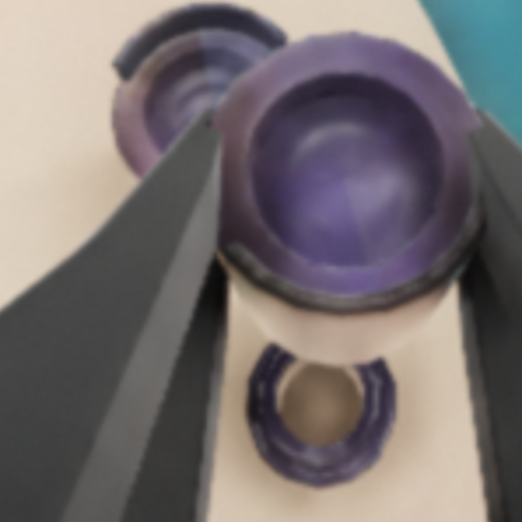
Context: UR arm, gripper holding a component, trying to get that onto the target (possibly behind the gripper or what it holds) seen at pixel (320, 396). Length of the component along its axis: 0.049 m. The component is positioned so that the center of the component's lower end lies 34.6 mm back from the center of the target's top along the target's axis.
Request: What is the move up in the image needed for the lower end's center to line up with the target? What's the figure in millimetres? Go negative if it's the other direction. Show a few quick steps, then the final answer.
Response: Lower end at (340, 248), target at (320, 396)
Gap along the axis ≈ 34.6 mm
Pushed straight on, it lands at (339, 310)
Its miss has a component of 86.1 px up in the image
Scale that way ≈ 6.41 px/mm
Offset = 86.1 / 6.41 = 13.4 mm
=> -13.4
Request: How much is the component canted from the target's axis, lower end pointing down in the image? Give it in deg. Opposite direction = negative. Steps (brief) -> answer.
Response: Lower end at (340, 248)
30 mm back along its center line: (343, 197)
If it were straight, that would be at (342, 170)
The difference has a component of 26.2 px down in the image
At about 8.4 px/mm, that's 26.2 / 8.4 = 3.1 mm
Its upper end leans asin(3.1 / 30) = 6° that way, so its lower end points up in the image
=> -6
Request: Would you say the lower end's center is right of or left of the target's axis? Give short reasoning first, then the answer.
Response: Lower end at (340, 248), target at (320, 396)
Gap along the axis ≈ 34.6 mm
Pushed straight on, it lands at (339, 310)
Its miss has a component of 17.9 px right
Scale that way ≈ 6.01 px/mm
Offset = 17.9 / 6.01 = 3.0 mm
=> right
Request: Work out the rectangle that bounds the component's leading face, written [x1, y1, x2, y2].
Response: [232, 143, 448, 366]
